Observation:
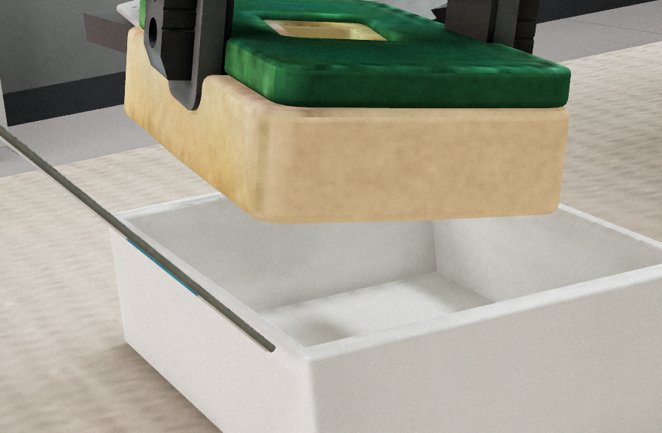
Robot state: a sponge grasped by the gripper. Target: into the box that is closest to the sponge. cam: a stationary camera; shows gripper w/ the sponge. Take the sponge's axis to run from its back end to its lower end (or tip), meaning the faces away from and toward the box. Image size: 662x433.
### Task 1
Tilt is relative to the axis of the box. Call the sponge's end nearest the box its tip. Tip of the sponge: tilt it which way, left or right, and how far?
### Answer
10° to the right
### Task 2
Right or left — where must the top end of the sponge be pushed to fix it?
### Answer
It must be pushed to the left.
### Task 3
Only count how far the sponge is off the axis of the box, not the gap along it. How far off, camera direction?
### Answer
4.4 mm too close to the camera.
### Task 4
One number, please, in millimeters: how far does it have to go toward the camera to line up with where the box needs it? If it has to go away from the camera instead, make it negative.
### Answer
-4.4 mm
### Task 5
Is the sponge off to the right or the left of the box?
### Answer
It's off to the left.
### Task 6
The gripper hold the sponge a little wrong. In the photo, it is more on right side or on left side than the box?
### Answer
Left side
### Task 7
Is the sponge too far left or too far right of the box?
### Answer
left
